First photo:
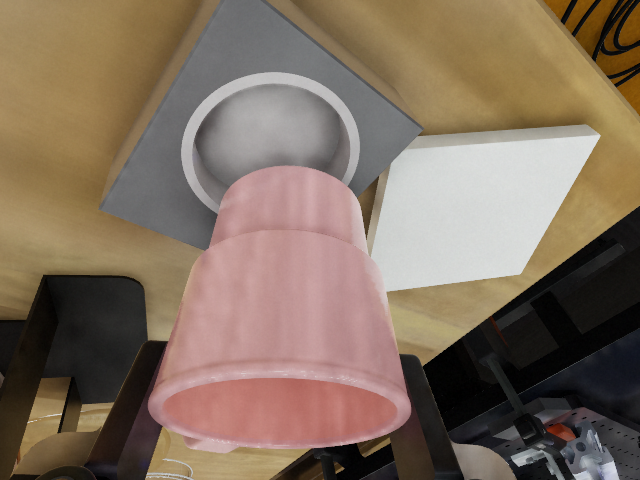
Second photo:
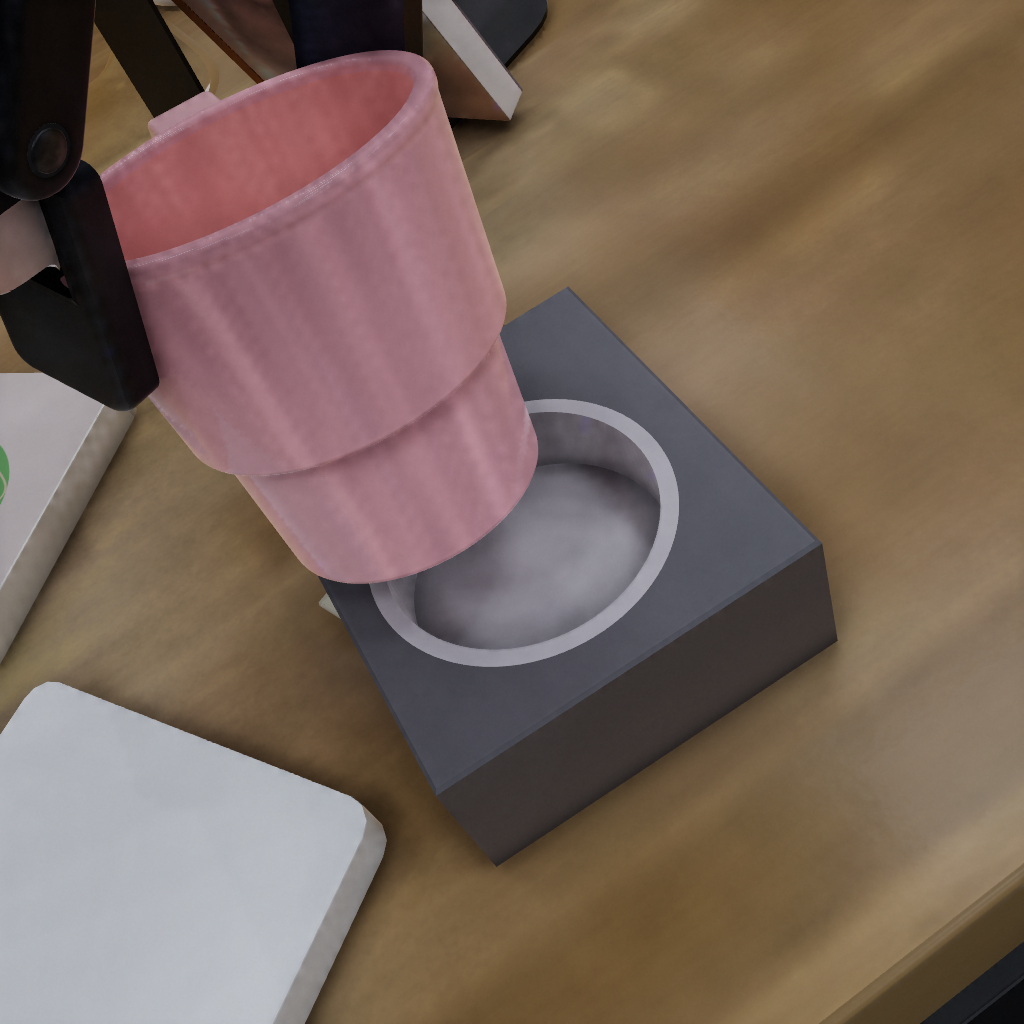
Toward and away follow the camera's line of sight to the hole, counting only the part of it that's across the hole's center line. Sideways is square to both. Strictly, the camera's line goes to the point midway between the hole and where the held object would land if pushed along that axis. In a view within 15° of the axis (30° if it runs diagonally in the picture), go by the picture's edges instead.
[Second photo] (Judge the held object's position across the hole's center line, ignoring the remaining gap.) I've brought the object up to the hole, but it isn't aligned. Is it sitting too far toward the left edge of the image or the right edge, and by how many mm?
The left edge, 13.2 mm

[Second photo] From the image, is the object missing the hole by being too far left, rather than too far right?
Yes

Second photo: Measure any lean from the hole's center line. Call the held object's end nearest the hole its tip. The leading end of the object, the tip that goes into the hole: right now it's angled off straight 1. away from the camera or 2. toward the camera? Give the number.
2

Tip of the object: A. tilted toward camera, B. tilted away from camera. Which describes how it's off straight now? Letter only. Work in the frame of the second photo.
A

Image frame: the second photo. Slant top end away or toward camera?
toward

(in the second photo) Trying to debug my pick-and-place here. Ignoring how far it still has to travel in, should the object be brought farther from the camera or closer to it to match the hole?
Closer
